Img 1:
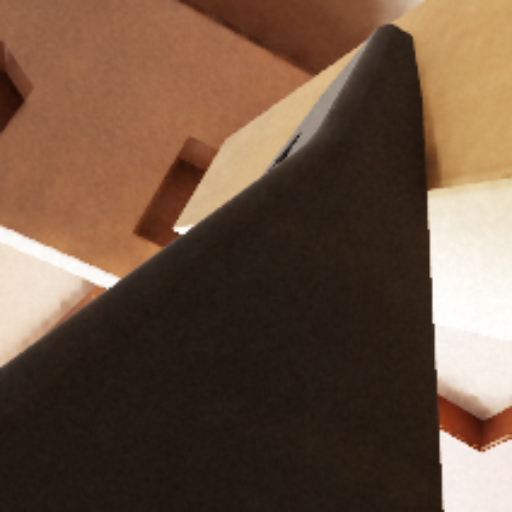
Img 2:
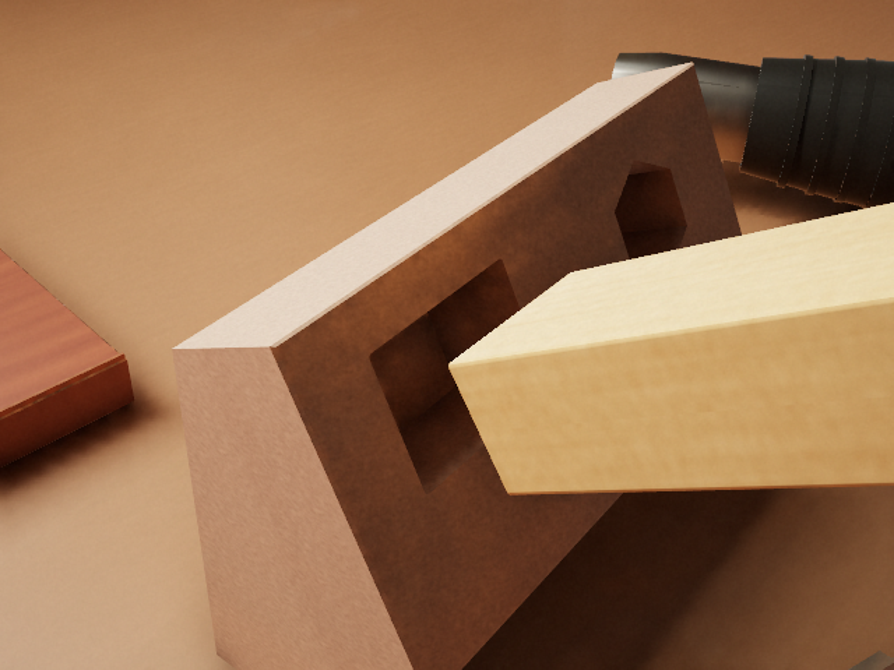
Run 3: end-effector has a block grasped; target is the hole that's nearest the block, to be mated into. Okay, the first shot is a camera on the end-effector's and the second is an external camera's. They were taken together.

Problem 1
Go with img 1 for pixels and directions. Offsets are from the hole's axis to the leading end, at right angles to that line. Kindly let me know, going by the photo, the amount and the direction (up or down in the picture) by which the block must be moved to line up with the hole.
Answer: Up, 3.3 mm

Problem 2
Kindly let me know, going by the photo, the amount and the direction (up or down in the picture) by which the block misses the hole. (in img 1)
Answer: Down, 3.3 mm

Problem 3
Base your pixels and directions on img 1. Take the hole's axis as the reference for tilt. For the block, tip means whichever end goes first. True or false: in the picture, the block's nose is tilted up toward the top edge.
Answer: True

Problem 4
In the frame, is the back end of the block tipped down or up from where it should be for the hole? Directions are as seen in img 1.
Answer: down
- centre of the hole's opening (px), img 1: [229, 215]
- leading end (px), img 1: [264, 216]
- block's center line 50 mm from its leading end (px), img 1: [315, 208]
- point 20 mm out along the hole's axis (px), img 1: [246, 204]
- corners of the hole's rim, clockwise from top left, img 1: [189, 135], [316, 199], [271, 297], [131, 233]
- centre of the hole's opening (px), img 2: [465, 372]
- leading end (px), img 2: [540, 379]
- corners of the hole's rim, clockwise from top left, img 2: [367, 355], [501, 257], [548, 386], [426, 496]
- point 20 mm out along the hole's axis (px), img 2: [541, 372]
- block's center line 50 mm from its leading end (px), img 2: [774, 349]
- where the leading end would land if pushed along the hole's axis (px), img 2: [447, 378]
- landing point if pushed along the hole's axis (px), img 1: [243, 228]
